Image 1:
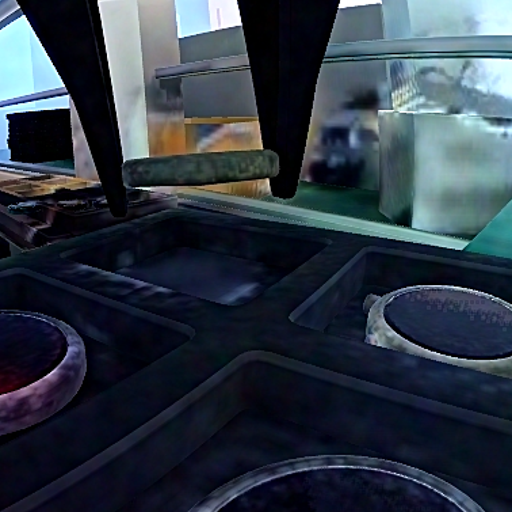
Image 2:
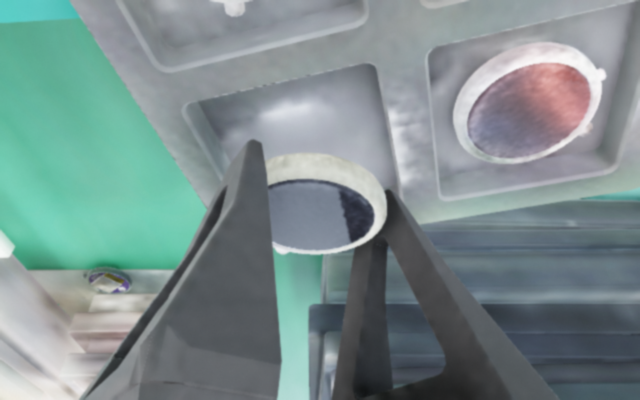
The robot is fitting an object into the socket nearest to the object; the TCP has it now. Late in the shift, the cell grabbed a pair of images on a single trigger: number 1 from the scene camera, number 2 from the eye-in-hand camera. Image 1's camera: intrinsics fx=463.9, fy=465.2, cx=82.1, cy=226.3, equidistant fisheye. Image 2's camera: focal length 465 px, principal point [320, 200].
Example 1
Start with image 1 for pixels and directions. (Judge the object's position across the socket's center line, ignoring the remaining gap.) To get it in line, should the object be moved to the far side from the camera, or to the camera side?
To the far side from the camera, 5.3 mm.
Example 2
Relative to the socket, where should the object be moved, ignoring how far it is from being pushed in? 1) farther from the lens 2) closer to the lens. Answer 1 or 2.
1
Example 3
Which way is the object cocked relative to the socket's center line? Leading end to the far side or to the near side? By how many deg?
7° to the near side
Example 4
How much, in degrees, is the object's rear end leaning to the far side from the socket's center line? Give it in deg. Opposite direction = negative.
7
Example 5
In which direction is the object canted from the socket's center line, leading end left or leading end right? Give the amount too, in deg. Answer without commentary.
2° right
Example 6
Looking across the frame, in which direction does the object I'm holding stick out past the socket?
To the right.
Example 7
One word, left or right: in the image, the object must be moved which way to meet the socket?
left
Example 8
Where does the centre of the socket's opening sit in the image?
[199, 248]
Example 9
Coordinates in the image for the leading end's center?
[200, 183]
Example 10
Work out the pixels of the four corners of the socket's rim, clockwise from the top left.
[54, 255], [178, 215], [334, 240], [237, 307]
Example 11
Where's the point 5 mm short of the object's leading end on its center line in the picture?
[199, 166]
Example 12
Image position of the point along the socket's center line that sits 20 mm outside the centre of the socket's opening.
[198, 183]
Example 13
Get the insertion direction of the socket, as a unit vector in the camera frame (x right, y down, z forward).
[0.08, 0.97, 0.24]
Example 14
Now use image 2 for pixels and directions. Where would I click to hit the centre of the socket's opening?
[303, 162]
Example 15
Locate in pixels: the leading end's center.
[311, 197]
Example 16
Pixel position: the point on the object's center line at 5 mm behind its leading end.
[310, 210]
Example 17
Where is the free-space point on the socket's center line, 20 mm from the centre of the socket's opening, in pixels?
[302, 205]
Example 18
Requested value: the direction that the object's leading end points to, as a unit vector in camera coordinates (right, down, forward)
[0.04, -0.81, 0.59]
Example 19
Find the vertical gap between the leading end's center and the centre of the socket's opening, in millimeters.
20.6
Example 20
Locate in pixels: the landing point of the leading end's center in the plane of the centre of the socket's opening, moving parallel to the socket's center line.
[311, 152]
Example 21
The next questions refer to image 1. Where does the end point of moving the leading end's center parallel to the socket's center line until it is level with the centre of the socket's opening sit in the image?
[202, 253]
